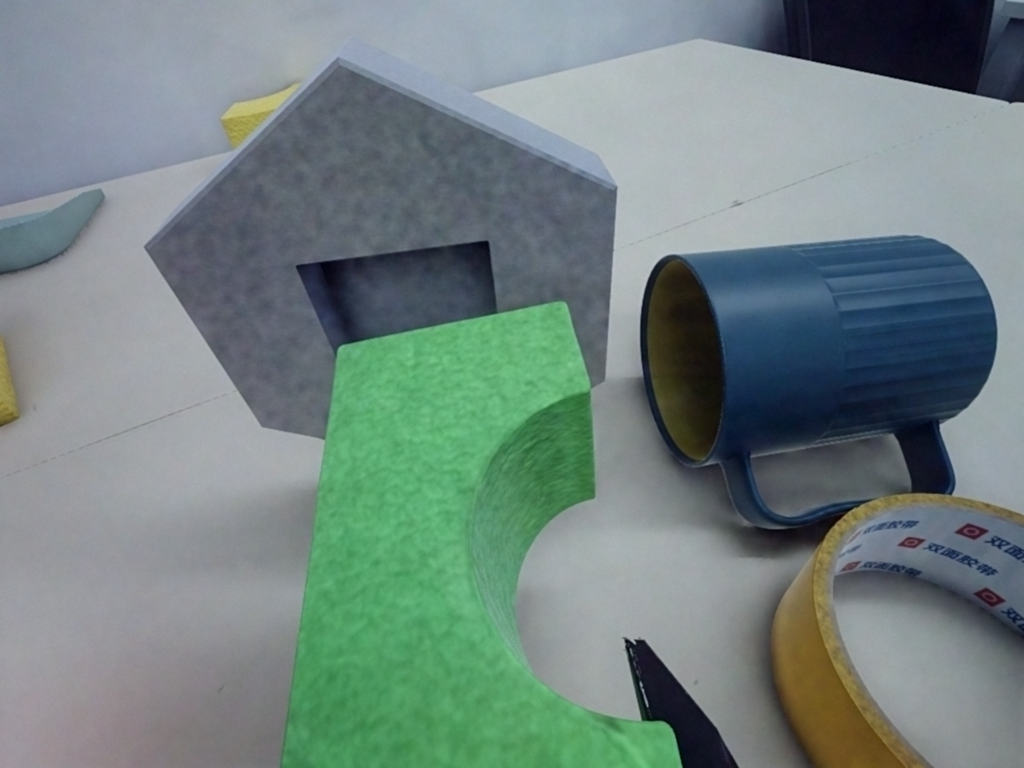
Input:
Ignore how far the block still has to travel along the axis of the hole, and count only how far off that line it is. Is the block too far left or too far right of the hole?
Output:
right
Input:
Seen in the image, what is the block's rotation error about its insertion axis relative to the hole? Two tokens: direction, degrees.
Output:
anticlockwise 6
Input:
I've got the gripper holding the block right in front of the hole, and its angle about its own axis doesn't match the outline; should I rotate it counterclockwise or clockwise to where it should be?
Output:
Rotate it 6° clockwise.
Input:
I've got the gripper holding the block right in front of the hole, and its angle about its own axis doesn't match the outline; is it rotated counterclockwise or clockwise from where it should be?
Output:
It's rotated 6° counterclockwise from where it should be.
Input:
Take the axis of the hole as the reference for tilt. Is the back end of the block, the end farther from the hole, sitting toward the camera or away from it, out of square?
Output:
Away from it
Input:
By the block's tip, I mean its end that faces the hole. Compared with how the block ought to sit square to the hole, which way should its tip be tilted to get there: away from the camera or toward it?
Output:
Away from the camera
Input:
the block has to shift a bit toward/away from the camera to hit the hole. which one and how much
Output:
away, 4.6 mm
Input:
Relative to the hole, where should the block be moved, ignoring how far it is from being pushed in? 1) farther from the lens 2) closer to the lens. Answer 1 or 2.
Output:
1
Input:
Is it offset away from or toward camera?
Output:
Toward
